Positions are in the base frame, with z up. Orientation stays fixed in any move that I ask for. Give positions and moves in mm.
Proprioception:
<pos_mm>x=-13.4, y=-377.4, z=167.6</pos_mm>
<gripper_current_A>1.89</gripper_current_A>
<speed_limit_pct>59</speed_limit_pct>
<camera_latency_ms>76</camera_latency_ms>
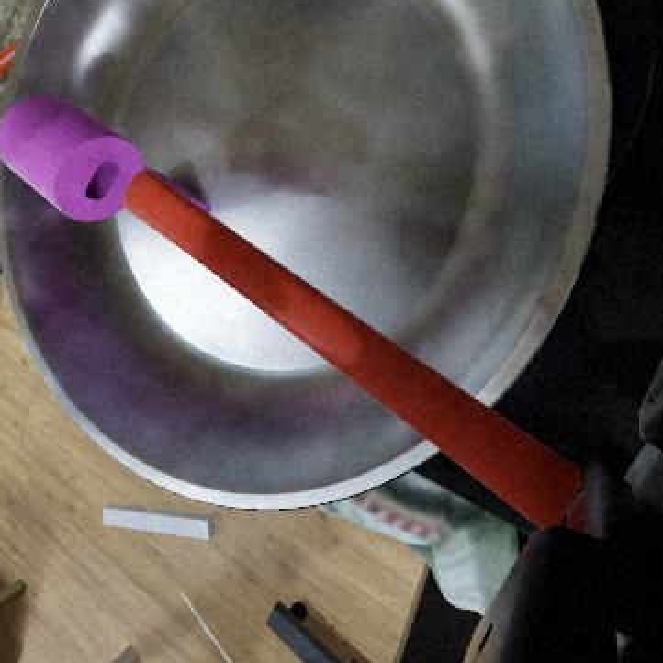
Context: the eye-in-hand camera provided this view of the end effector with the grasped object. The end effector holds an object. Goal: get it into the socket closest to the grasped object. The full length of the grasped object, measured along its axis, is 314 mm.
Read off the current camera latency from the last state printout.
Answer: 76 ms
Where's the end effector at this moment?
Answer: x=-13.4, y=-377.4, z=167.6
